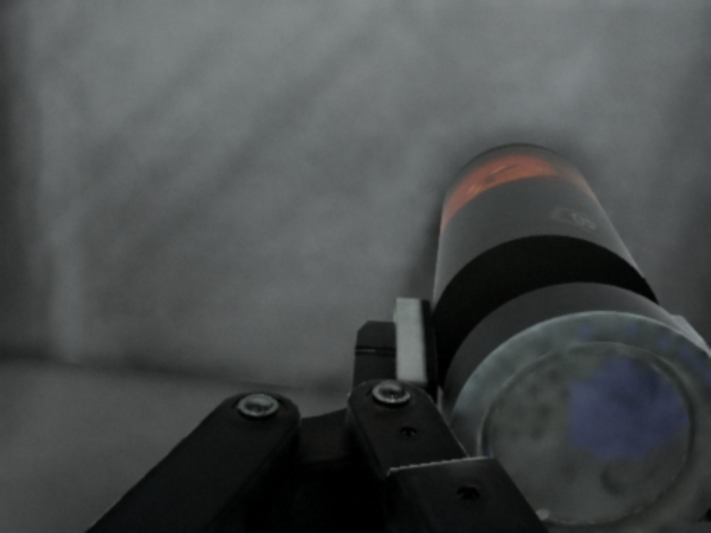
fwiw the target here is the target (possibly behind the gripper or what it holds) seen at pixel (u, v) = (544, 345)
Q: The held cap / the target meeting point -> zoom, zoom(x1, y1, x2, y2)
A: zoom(301, 123, 711, 533)
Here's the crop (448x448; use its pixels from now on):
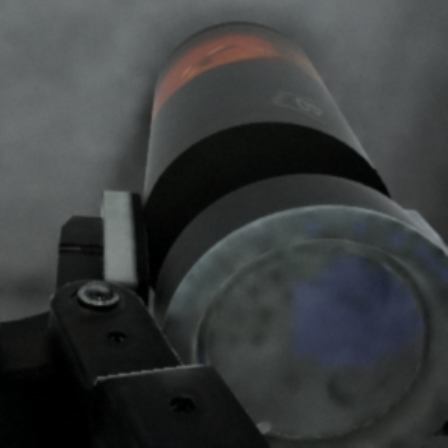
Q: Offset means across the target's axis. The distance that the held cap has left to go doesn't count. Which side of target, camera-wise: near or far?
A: Far.
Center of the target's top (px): (266, 242)
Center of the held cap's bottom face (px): (296, 308)
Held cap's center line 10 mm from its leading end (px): (312, 344)
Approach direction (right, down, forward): [0.13, -0.33, 0.94]
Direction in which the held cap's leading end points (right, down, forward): [0.03, -0.31, 0.95]
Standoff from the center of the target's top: 17 mm
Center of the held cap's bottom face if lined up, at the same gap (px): (276, 294)
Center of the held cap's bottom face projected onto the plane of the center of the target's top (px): (284, 255)
